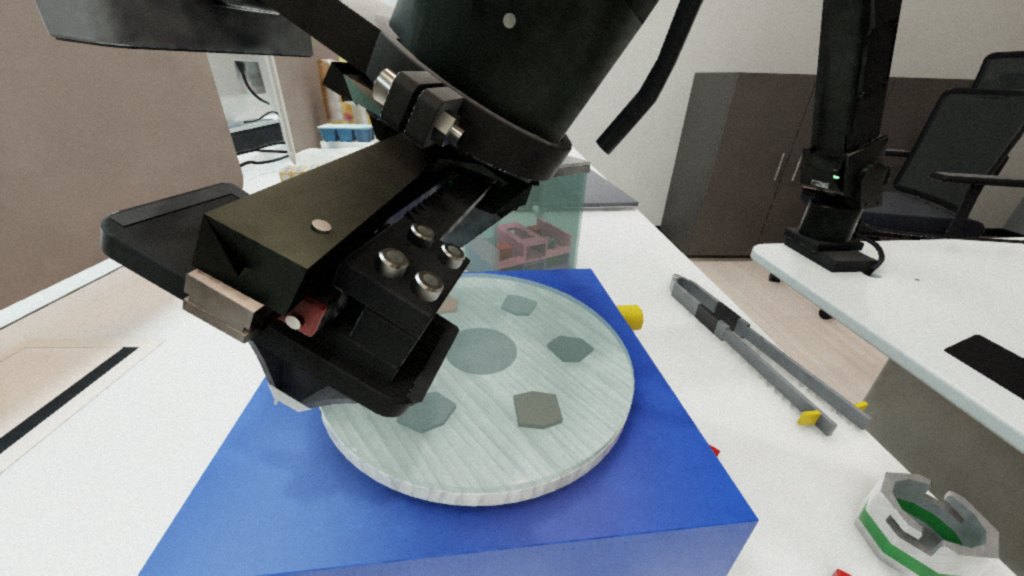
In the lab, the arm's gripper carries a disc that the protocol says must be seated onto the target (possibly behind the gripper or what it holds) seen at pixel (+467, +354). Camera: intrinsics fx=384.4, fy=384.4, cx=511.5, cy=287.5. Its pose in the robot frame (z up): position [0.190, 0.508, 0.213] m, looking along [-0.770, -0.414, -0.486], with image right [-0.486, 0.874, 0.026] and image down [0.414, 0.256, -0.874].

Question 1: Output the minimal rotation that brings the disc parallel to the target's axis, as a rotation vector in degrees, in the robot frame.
[4, 1, 0]
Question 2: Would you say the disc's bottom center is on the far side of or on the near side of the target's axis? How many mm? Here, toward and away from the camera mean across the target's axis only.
Near side, 12.5 mm
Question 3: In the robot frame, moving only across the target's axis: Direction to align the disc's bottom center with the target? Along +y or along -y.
-y
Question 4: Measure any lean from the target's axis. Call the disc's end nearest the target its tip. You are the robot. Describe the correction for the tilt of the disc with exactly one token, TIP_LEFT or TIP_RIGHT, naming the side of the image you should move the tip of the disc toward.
TIP_RIGHT
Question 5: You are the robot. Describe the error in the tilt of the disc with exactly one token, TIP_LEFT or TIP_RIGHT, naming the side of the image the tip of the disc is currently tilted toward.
TIP_LEFT
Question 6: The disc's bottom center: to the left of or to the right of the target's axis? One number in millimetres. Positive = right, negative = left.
5.6
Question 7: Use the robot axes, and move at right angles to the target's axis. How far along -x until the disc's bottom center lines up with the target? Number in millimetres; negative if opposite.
7.0
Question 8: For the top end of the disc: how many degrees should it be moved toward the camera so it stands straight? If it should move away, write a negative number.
-2°
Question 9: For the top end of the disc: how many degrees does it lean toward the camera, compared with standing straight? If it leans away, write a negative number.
+2°
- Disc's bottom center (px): (480, 360)
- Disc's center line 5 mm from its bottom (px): (480, 351)
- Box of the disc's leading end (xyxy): [318, 286, 629, 505]
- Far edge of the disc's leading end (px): (476, 286)
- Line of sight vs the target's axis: 51°
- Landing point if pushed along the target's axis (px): (480, 371)
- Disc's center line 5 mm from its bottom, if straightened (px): (480, 351)
